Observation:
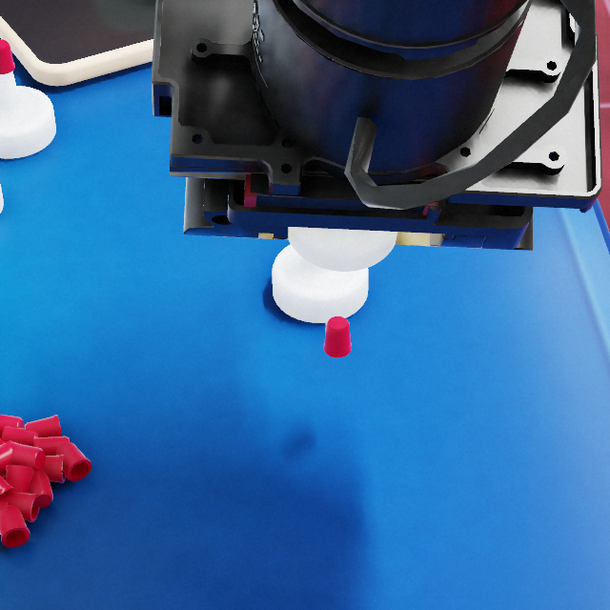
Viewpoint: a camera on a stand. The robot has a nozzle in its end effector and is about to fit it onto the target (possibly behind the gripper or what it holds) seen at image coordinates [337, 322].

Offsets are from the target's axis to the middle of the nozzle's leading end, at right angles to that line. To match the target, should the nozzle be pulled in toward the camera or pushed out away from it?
Pushed out
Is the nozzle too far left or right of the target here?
right
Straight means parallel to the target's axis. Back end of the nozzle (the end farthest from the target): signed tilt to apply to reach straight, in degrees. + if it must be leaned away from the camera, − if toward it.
13°
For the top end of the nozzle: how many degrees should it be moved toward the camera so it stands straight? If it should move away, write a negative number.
-13°
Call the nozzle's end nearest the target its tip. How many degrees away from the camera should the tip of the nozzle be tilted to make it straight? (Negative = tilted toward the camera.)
-13°
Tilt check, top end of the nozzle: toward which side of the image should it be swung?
Left
